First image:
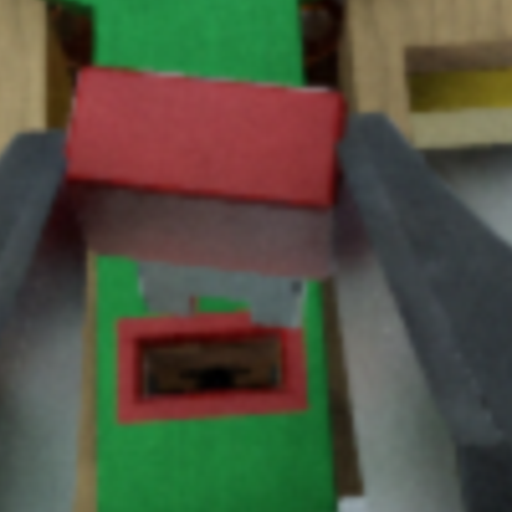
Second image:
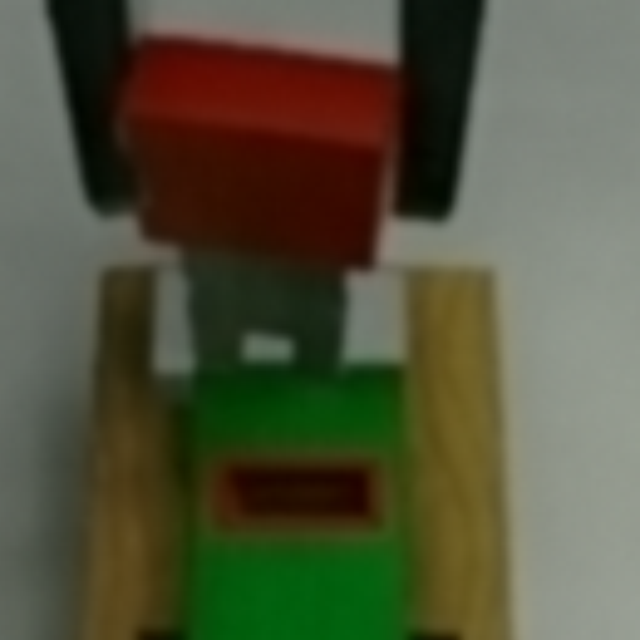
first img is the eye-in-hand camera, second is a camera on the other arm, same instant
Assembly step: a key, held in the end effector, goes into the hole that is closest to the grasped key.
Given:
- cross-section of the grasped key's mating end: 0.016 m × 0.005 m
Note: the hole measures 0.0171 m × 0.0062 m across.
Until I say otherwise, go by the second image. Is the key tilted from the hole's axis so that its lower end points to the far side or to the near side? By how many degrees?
2.6 deg to the far side
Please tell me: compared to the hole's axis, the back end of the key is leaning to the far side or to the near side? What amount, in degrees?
2.6 deg to the near side
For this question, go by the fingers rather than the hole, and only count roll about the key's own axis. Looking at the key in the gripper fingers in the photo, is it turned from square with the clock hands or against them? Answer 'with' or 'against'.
with
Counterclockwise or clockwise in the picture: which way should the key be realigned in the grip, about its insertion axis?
counterclockwise
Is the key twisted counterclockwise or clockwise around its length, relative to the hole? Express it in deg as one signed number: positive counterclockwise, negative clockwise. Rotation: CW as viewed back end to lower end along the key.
-10.3
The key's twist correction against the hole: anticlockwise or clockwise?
The twist correction is anticlockwise.
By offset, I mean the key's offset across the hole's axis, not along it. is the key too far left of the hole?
yes
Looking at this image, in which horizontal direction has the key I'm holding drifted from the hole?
To the left.
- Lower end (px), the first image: [227, 305]
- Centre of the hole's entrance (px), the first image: [211, 364]
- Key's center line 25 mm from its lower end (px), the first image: [218, 235]
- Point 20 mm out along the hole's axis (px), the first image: [205, 330]
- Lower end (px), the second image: [270, 370]
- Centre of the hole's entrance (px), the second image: [297, 493]
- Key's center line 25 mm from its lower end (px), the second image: [266, 253]
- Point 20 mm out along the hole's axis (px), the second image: [297, 421]
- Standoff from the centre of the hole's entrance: 32 mm
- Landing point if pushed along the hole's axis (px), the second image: [275, 493]
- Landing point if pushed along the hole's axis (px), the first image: [234, 362]
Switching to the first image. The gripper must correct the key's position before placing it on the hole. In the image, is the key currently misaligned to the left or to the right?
To the right
